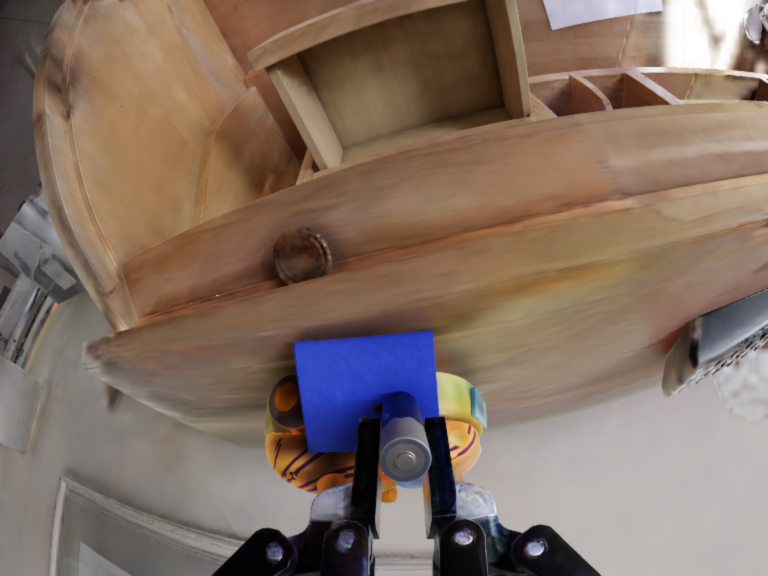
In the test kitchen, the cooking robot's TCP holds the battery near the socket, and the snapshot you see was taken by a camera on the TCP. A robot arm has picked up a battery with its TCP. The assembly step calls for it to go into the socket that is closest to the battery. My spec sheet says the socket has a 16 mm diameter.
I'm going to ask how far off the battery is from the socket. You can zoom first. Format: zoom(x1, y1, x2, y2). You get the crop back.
zoom(330, 360, 450, 480)
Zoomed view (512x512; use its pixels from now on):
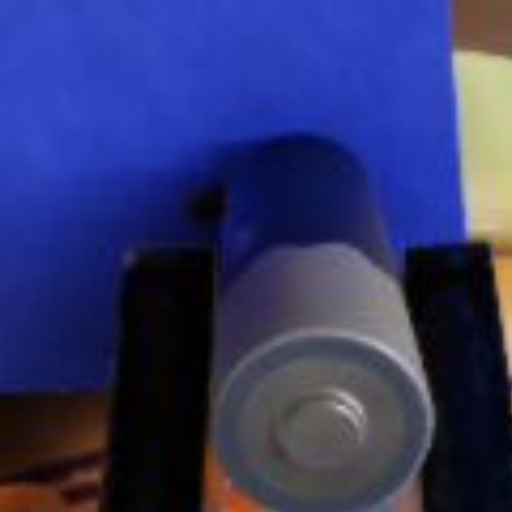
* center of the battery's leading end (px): [300, 202]
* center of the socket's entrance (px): [305, 240]
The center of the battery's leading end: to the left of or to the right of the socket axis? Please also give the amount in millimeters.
left, 0.3 mm
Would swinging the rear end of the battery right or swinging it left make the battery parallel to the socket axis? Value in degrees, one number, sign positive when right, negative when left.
0
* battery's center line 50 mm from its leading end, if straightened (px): [316, 447]
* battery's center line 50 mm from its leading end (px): [321, 435]
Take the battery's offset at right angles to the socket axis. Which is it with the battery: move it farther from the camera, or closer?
Move it farther from the camera, 4.7 mm.
